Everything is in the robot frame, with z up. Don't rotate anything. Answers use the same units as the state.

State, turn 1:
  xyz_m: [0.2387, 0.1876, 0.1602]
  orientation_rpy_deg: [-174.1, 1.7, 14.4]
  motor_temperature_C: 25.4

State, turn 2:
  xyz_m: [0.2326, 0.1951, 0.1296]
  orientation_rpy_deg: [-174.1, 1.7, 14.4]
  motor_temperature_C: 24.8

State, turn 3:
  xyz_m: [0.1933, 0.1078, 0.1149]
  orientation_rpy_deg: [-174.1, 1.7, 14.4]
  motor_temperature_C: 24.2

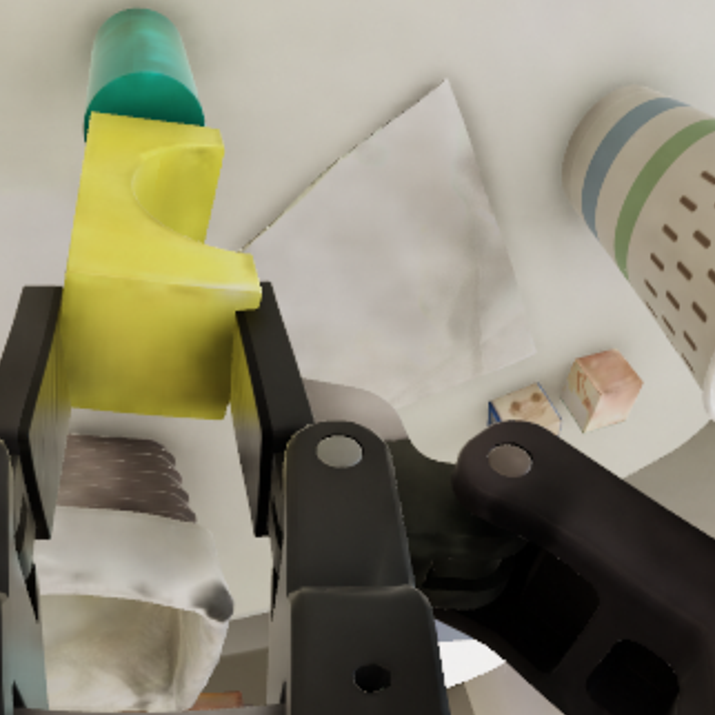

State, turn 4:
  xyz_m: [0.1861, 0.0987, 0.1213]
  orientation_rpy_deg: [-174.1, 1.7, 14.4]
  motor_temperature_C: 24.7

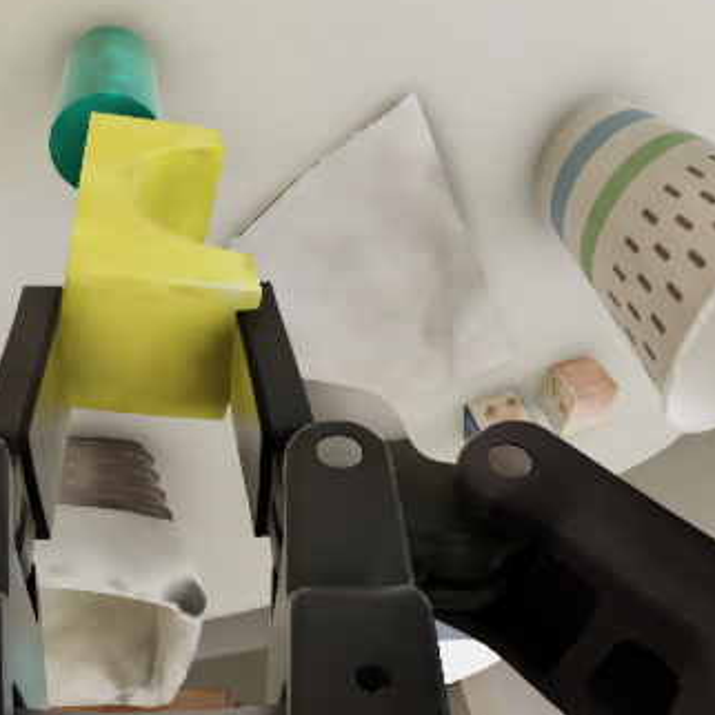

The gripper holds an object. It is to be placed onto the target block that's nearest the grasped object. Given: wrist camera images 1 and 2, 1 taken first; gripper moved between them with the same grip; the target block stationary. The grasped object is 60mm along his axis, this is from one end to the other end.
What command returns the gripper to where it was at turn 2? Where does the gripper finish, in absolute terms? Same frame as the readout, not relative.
[0.2326, 0.1951, 0.1296]

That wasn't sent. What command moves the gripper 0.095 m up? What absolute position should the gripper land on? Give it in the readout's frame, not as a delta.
[0.1861, 0.0987, 0.2163]
